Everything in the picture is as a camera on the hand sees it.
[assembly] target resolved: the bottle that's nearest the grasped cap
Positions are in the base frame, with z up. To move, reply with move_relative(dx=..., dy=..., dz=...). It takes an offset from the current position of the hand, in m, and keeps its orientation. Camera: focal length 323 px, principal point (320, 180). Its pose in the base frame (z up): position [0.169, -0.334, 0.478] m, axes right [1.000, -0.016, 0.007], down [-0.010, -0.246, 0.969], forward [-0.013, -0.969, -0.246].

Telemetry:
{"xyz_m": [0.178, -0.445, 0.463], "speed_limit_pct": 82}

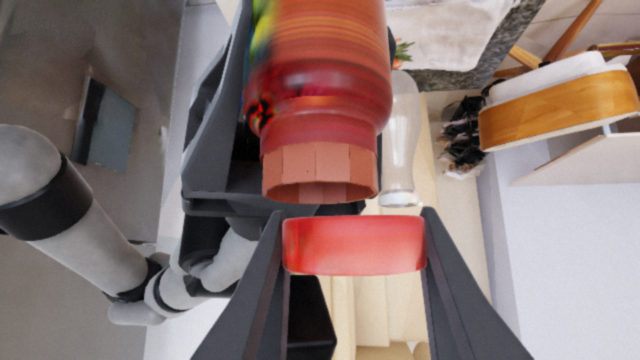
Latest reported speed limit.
82%

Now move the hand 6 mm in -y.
move_relative(dx=0.000, dy=-0.006, dz=0.000)
